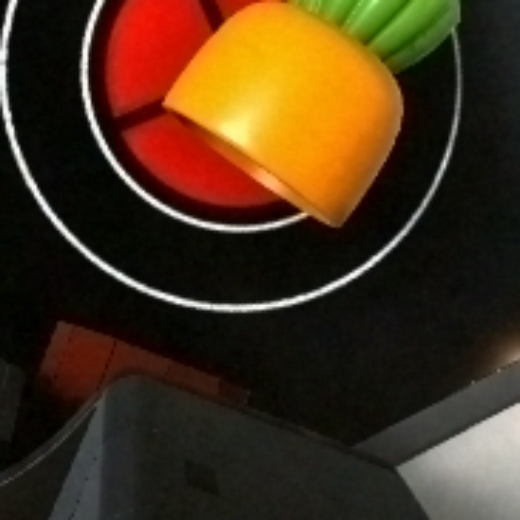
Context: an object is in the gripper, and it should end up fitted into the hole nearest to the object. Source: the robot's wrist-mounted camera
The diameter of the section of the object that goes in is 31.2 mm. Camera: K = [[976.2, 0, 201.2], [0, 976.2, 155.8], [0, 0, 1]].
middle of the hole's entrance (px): [249, 166]
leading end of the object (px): [155, 355]
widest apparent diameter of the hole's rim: 193 px
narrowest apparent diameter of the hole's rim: 12 px
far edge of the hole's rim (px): [247, 172]
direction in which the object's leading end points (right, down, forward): [0.35, -0.91, 0.24]
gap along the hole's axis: 33.4 mm
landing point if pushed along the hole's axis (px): [279, 180]
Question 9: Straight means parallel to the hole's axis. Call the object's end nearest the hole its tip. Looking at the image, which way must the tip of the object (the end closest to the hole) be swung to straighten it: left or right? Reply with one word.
right
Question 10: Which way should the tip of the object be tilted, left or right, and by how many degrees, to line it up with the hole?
Right, 15 degrees
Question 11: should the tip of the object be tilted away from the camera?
no
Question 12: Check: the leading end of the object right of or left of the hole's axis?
right
